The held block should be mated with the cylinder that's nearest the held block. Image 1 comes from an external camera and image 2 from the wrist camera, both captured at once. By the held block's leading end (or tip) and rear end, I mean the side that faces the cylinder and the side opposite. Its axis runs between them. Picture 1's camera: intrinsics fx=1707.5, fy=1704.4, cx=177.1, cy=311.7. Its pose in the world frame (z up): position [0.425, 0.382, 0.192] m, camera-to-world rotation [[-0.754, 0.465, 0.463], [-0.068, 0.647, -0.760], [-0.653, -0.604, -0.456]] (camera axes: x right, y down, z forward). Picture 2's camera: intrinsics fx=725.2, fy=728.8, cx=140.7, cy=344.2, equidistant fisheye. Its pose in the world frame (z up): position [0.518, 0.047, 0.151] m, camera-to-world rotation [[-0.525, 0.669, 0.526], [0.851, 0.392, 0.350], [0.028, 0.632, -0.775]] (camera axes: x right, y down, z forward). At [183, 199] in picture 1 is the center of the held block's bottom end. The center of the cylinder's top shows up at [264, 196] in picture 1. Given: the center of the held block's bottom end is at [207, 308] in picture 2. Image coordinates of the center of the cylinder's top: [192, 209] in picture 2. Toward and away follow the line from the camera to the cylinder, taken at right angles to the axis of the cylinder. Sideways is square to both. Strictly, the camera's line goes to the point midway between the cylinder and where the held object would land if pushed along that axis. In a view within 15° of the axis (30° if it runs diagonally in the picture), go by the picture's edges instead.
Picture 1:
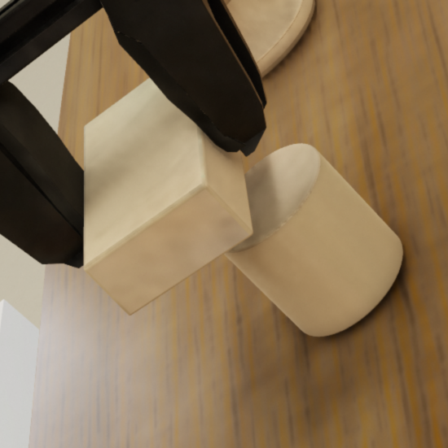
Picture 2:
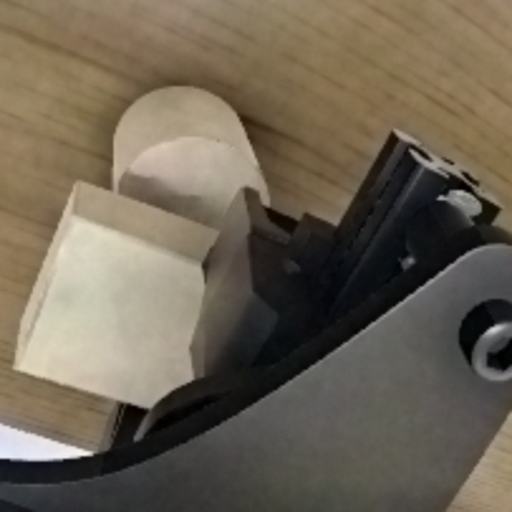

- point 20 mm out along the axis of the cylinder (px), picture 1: [203, 134]
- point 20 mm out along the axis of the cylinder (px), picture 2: [203, 268]
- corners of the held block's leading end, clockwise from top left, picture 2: [76, 177], [387, 296], [308, 411], [20, 321]
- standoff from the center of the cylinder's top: 14 mm
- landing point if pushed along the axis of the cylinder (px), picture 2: [200, 265]
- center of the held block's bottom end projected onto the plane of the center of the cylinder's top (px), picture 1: [228, 242]
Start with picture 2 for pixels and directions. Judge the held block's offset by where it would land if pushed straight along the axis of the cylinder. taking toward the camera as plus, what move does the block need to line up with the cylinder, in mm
+13 mm
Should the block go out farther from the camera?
No
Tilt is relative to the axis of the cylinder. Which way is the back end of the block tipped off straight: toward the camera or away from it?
The back end is tipped toward the camera.
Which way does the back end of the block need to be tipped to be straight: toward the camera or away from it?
The back end needs to be tipped away from the camera.
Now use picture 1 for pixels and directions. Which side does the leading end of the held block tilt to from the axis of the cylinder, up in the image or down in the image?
down
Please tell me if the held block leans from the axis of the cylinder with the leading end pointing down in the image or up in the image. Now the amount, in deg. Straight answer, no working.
3° down
